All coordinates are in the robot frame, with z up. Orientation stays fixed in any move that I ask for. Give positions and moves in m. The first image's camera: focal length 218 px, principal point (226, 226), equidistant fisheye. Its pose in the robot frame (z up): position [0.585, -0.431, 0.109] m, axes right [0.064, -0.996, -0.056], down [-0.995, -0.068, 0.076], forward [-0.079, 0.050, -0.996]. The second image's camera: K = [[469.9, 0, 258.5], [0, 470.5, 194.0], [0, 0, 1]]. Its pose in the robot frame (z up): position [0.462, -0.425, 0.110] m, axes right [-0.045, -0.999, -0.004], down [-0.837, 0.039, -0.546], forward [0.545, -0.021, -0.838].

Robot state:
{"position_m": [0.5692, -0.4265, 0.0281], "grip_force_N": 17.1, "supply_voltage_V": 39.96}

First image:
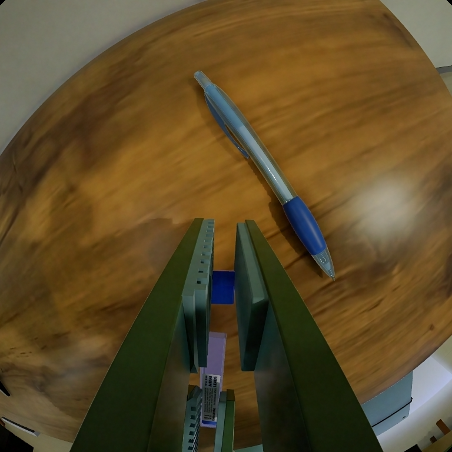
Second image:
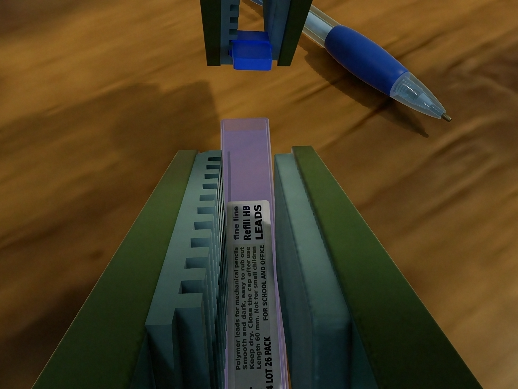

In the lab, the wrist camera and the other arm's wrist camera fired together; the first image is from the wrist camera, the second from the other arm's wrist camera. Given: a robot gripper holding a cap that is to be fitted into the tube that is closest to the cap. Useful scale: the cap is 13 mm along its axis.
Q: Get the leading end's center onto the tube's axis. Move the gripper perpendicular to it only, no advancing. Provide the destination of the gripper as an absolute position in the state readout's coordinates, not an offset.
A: [0.5692, -0.4240, 0.0255]

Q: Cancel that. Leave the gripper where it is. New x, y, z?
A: [0.5692, -0.4265, 0.0281]
